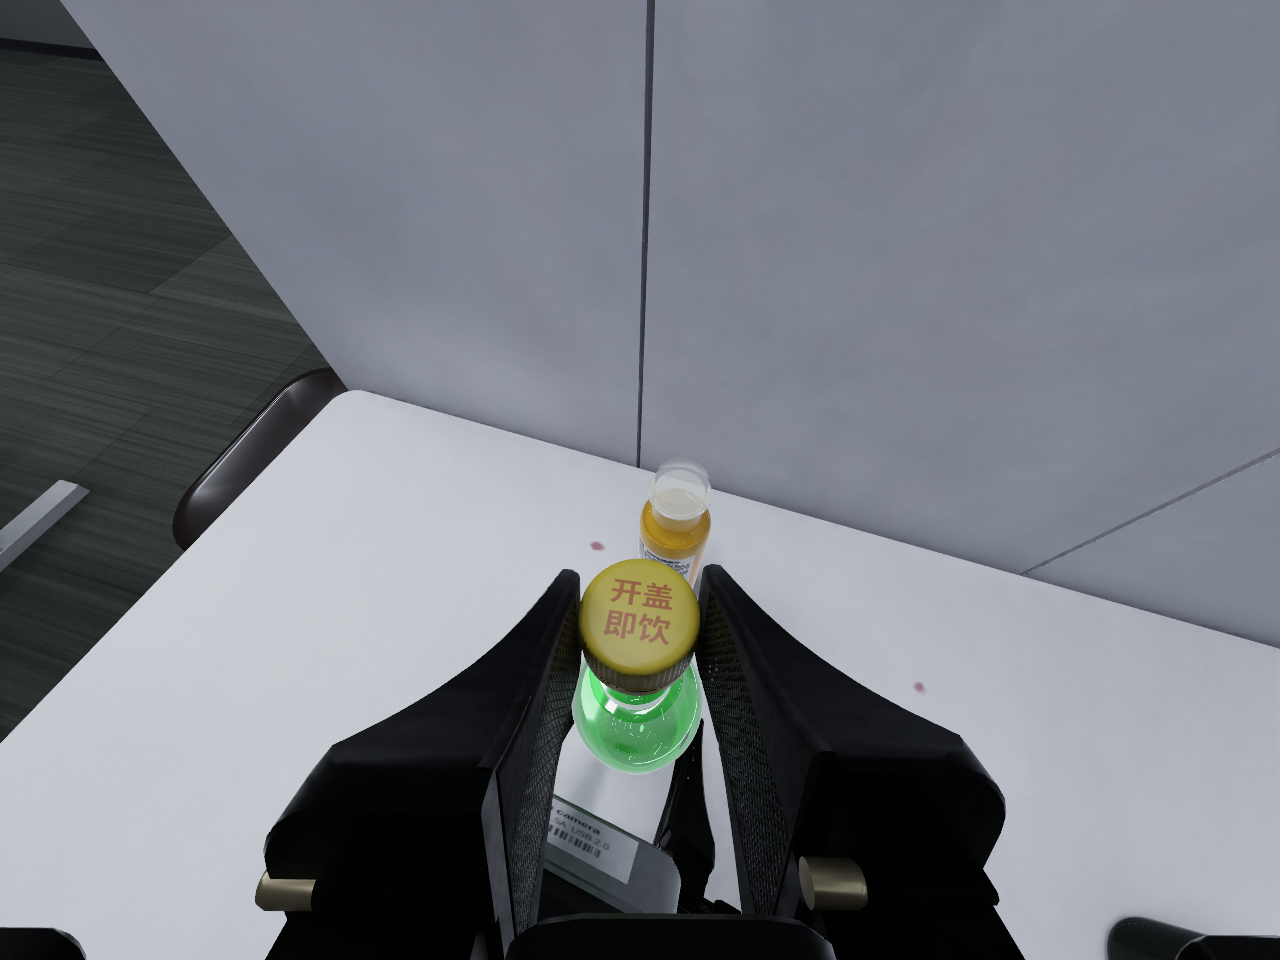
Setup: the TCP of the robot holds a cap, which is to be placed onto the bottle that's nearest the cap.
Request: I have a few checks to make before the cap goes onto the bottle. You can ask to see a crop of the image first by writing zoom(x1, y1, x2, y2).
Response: zoom(500, 530, 720, 750)
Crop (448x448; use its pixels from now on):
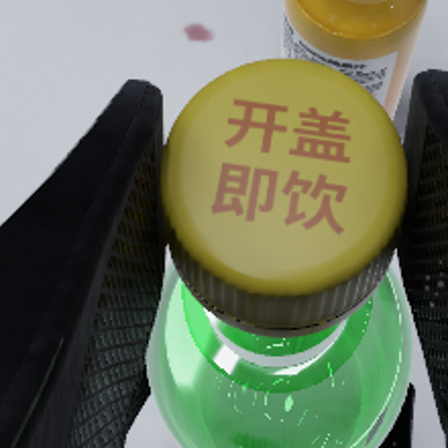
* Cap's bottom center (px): [281, 214]
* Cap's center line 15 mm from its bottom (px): [284, 168]
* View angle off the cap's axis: 21 degrees
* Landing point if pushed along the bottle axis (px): [280, 263]
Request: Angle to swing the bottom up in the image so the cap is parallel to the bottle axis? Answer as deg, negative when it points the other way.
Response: 6
